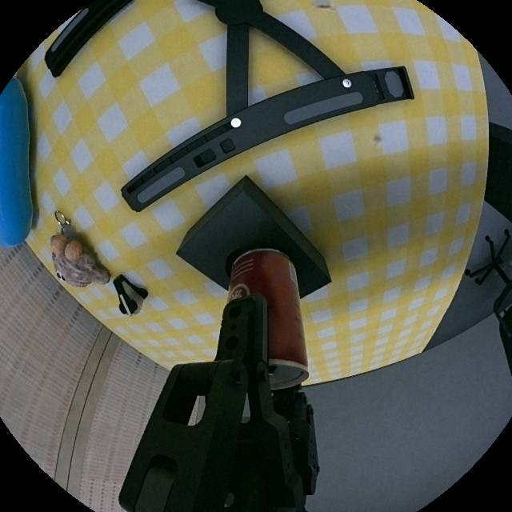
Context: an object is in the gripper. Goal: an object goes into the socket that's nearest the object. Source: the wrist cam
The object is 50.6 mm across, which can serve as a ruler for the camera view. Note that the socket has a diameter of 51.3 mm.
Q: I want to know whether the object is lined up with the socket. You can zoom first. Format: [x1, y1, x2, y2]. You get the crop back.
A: [200, 160, 340, 300]
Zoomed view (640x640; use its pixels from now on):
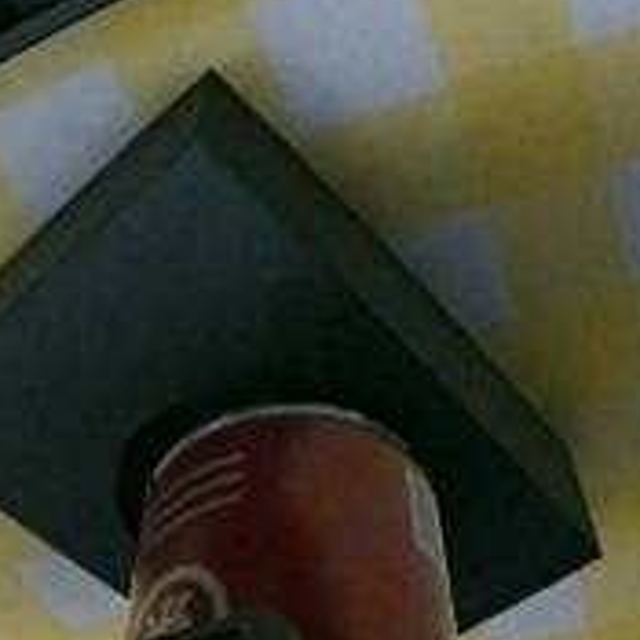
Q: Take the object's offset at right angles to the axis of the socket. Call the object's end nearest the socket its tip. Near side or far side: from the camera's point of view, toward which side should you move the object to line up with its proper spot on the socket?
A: Far side
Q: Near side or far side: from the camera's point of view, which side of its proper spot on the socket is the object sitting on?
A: Near side
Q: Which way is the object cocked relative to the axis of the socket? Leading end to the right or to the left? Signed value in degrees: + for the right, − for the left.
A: 0
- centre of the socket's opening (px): [248, 499]
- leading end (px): [290, 513]
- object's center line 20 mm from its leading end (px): [290, 600]
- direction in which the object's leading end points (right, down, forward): [0.03, -0.64, 0.77]
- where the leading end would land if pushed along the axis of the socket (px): [290, 467]
